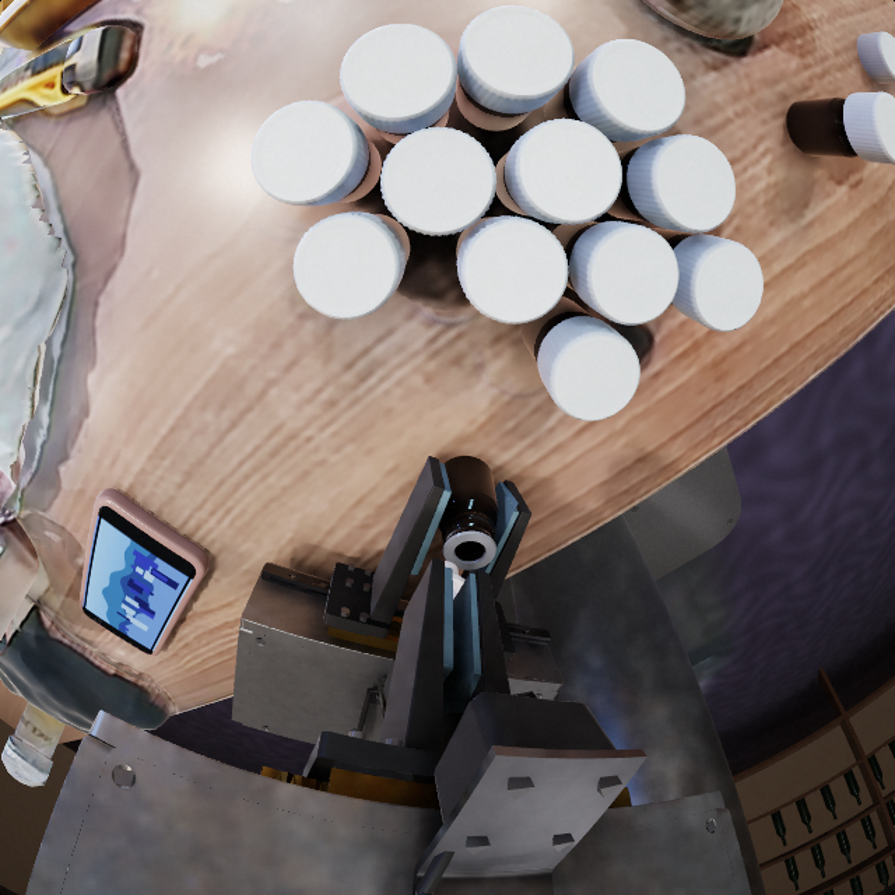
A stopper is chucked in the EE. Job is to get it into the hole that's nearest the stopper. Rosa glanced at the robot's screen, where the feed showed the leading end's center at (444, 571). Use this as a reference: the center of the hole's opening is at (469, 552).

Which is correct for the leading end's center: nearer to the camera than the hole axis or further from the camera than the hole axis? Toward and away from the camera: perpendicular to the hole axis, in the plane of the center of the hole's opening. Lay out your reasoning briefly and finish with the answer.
Leading end at (444, 571), hole at (469, 552)
Gap along the axis ≈ 2.6 mm
Pushed straight in, it lands at (444, 566)
Its miss has a component of 12.2 px further from the camera
Scale that way ≈ 1.91 px/mm
Offset = 12.2 / 1.91 = 6.4 mm
Answer: Further
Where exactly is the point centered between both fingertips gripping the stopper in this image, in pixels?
(444, 596)
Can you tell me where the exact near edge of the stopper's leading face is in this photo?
(443, 560)
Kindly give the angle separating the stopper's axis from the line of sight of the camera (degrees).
42
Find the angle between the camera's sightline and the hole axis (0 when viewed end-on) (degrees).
45
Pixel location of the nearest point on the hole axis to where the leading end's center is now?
(470, 557)
